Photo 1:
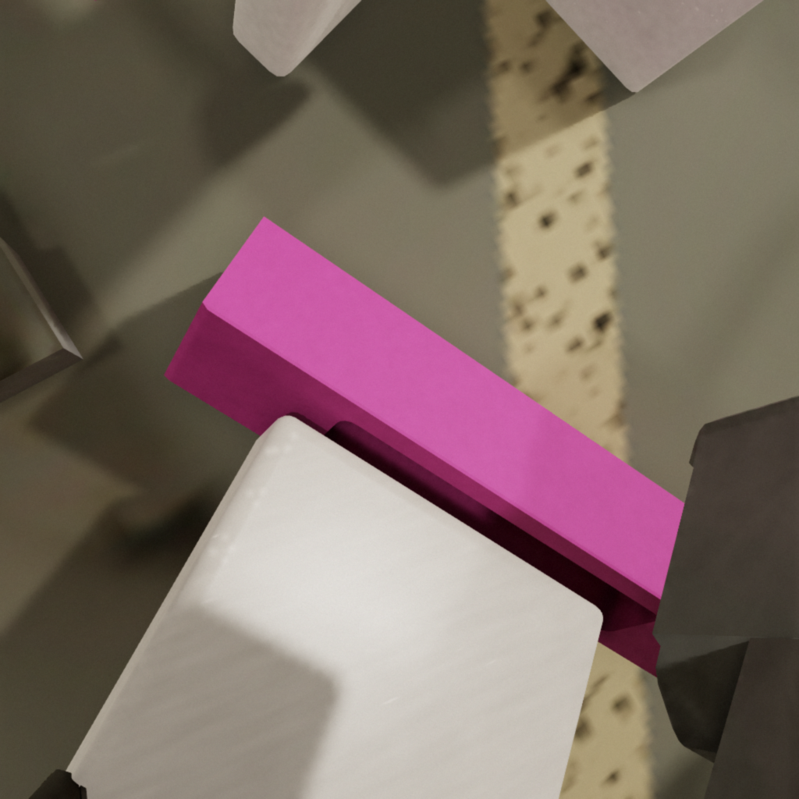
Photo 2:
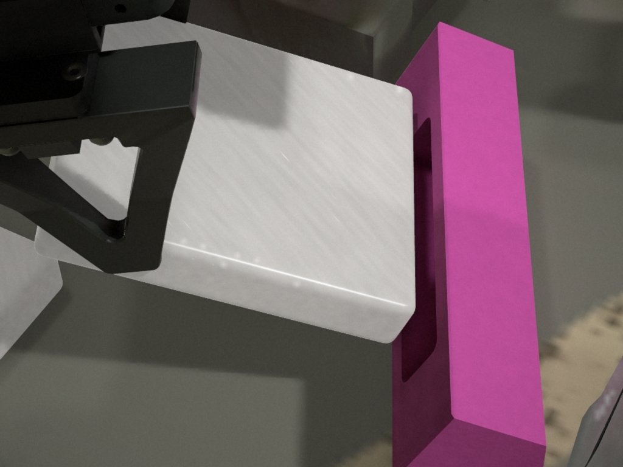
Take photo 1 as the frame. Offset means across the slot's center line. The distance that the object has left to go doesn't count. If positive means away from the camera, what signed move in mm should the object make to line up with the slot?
+3.4 mm
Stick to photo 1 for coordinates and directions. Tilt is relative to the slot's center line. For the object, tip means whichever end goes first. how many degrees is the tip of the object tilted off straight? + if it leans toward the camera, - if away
+4.2°
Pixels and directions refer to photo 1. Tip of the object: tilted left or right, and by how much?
Right by 1.7°
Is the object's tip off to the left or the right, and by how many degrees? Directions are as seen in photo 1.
The right, 1.7°
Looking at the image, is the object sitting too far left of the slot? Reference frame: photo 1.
Yes
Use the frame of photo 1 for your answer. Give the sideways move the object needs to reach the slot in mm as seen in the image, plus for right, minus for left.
+11.1 mm
